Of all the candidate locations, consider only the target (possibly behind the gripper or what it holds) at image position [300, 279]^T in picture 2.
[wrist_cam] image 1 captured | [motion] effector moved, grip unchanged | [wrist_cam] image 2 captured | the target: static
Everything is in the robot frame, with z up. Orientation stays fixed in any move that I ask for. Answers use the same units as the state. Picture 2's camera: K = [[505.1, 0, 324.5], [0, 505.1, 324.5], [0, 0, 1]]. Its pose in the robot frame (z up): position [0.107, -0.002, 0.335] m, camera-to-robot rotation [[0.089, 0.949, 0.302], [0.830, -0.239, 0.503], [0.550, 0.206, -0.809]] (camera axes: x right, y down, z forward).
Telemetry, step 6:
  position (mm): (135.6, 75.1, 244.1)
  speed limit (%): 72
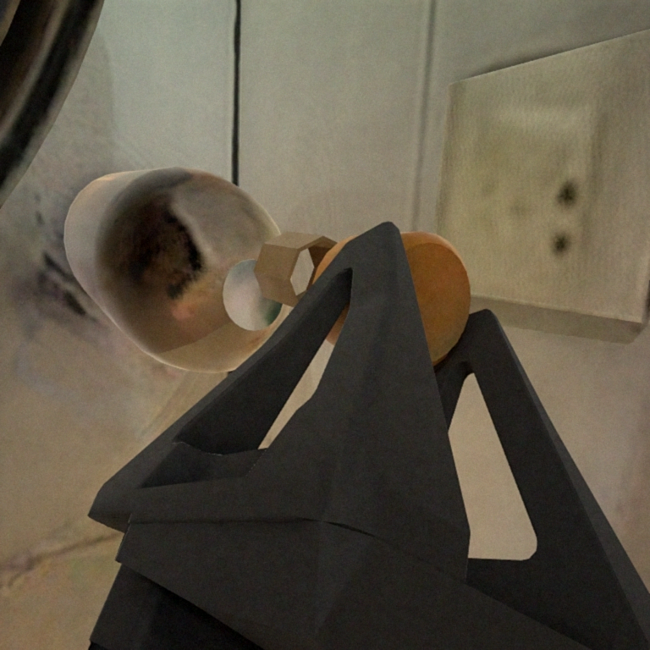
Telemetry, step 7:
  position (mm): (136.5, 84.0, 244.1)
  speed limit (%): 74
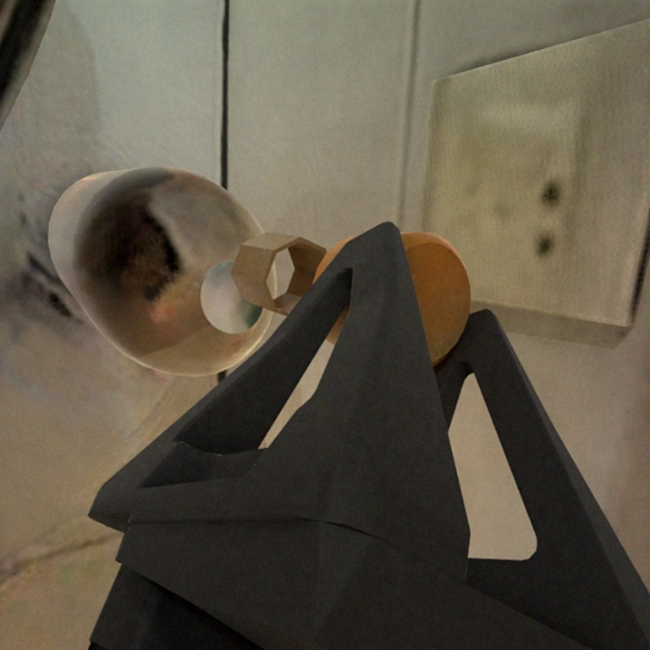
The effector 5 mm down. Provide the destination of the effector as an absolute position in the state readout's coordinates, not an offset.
(136.5, 84.0, 239.1)
